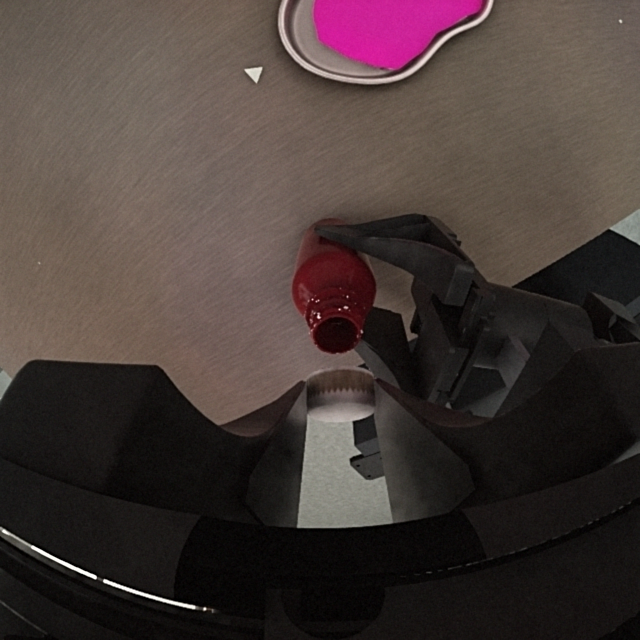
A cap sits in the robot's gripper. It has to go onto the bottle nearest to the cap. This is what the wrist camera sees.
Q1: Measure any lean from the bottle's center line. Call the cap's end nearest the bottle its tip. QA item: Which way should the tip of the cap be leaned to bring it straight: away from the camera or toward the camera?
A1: The tip should be leaned 24° away from the camera.

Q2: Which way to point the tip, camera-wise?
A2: Away from the camera.

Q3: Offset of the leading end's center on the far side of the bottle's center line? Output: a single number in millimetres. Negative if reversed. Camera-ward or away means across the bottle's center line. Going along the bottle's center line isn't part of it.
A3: 5.2

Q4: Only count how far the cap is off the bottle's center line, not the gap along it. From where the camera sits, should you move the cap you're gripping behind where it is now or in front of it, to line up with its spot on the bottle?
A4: In front
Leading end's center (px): (339, 380)
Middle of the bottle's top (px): (336, 335)
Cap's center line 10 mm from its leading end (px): (341, 401)
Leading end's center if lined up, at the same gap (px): (338, 371)
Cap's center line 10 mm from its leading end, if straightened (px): (340, 396)
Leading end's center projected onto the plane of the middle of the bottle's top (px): (337, 343)
